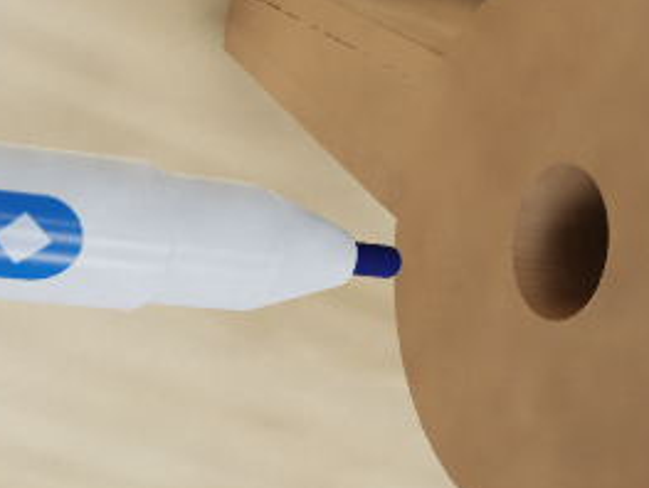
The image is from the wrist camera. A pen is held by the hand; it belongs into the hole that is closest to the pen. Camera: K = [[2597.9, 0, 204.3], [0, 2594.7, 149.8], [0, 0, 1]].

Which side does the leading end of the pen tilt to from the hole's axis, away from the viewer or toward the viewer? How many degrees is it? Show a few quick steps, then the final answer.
If it were straight, the pen would be seen about 57° from end-on
It's seen about 53° from end-on
Its tail end leans 57 - 53 = 4° toward the viewer, so its leading end points away from the viewer
Answer: away, 4°
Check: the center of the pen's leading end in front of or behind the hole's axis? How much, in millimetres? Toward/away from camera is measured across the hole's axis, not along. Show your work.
Leading end at [397, 263], hole at [559, 242]
Gap along the axis ≈ 11.7 mm
Pushed straight in, it lands at [529, 274]
Its miss has a component of 27.1 px away from the viewer
Scale that way ≈ 8.21 px/mm
Offset = 27.1 / 8.21 = 3.3 mm
Answer: behind, 3.3 mm
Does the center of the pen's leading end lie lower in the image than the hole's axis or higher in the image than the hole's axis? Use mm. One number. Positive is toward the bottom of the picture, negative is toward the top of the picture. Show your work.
Leading end at [397, 263], hole at [559, 242]
Gap along the axis ≈ 11.7 mm
Pushed straight in, it lands at [529, 274]
Its miss has a component of 35.1 px toward the bottom of the picture
Scale that way ≈ 13.65 px/mm
Offset = 35.1 / 13.65 = 2.6 mm
Answer: 2.6
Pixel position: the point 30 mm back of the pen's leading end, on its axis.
[32, 224]
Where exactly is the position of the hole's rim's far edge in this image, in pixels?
[512, 238]
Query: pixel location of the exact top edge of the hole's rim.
[566, 163]
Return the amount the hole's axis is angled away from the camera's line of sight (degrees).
53°
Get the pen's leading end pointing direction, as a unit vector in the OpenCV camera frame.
[0.83, 0.11, 0.54]
